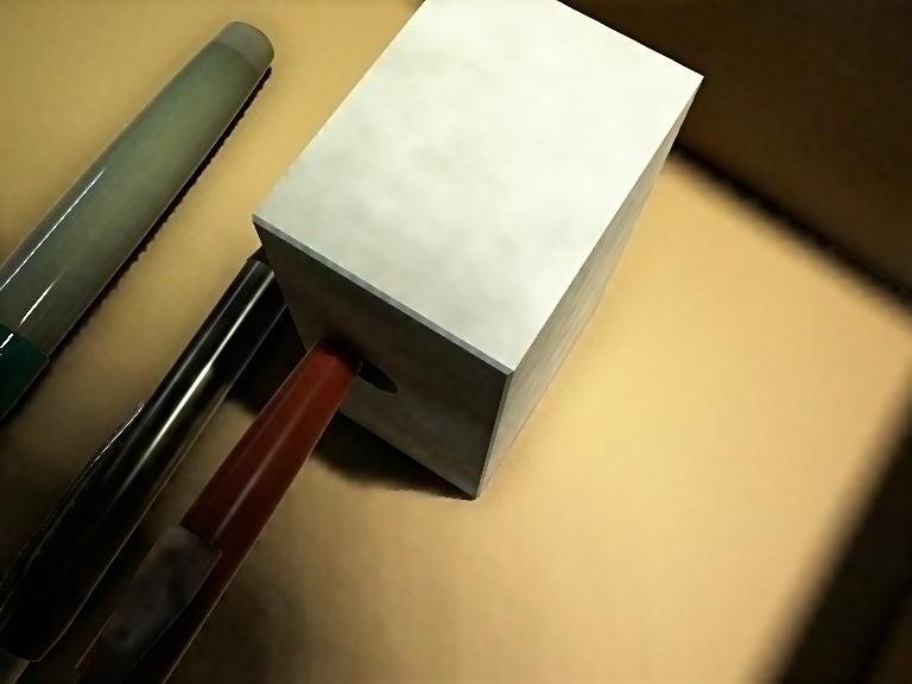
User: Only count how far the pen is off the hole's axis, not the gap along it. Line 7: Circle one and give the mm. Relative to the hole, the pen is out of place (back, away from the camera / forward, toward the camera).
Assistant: Forward, toward the camera, 6.1 mm
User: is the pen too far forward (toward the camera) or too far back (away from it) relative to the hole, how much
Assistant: too far forward, 6.1 mm
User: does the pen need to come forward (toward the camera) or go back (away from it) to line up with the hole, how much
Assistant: back, 6.1 mm
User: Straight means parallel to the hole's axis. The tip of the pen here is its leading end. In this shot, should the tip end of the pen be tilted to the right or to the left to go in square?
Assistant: It should be tilted to the right.
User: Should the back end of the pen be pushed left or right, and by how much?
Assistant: Left, 2°
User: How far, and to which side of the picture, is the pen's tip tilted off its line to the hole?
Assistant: 2° to the left
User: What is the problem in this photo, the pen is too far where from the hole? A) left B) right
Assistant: A
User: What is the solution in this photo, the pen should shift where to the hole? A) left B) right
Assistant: B
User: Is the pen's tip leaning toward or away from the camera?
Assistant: It's leaning away from the camera.
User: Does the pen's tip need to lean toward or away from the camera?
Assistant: It needs to lean toward the camera.
